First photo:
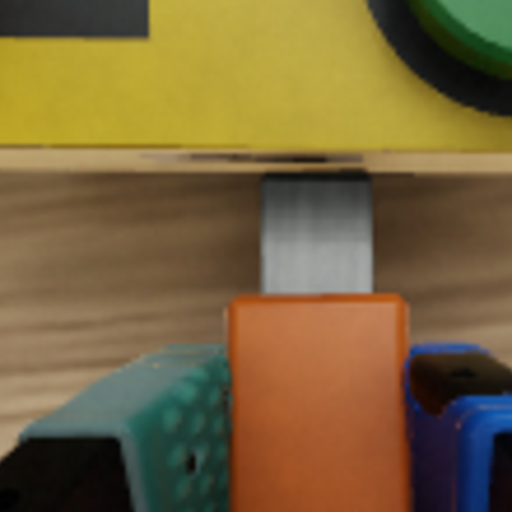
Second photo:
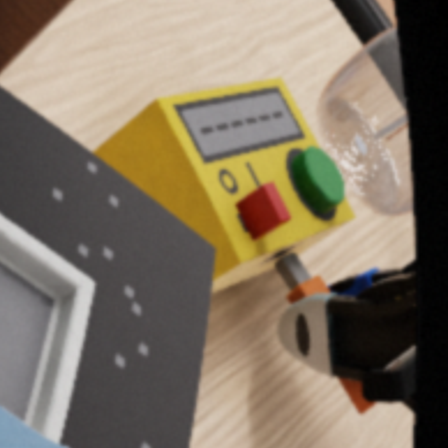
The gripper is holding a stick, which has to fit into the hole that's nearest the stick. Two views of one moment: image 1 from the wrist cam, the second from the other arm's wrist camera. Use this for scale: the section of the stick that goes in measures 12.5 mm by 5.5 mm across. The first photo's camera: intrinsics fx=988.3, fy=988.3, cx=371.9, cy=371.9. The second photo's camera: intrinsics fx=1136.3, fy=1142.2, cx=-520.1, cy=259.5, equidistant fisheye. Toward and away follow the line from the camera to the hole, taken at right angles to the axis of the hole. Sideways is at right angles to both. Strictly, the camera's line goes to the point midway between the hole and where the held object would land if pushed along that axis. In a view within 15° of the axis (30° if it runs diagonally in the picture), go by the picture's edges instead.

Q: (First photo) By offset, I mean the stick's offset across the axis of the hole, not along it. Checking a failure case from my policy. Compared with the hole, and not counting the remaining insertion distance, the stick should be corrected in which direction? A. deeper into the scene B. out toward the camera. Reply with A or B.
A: B
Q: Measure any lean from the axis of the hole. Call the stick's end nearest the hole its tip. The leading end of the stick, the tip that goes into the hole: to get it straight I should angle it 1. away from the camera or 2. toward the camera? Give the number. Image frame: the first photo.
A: 2
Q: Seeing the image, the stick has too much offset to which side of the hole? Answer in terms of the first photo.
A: The right
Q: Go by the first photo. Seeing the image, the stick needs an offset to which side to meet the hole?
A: The left
